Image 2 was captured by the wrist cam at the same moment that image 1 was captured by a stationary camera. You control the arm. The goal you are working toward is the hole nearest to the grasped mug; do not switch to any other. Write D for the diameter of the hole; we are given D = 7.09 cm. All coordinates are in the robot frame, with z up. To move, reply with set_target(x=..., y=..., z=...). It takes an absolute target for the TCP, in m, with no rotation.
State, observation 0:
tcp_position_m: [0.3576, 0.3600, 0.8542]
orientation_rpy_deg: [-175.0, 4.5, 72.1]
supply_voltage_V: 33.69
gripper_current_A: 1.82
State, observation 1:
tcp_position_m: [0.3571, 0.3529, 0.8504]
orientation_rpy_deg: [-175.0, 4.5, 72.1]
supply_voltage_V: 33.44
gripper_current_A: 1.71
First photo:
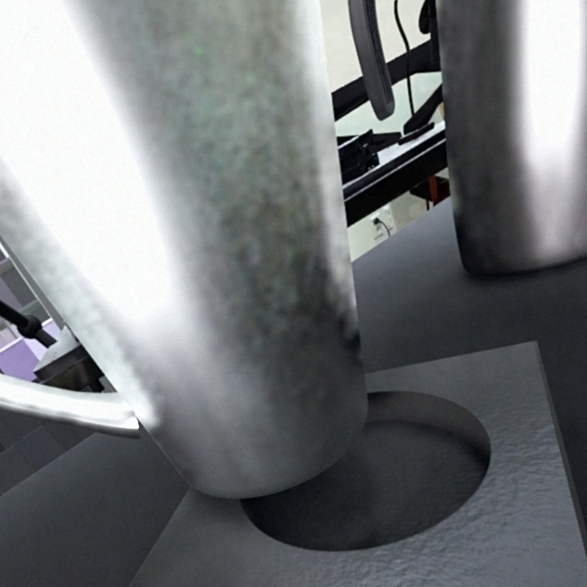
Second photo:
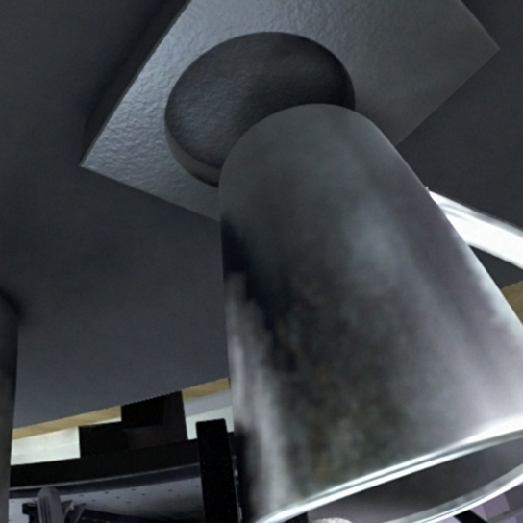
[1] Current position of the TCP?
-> [0.3571, 0.3529, 0.8504]
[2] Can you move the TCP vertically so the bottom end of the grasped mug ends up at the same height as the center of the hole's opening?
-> set_target(x=0.3571, y=0.3529, z=0.8422)
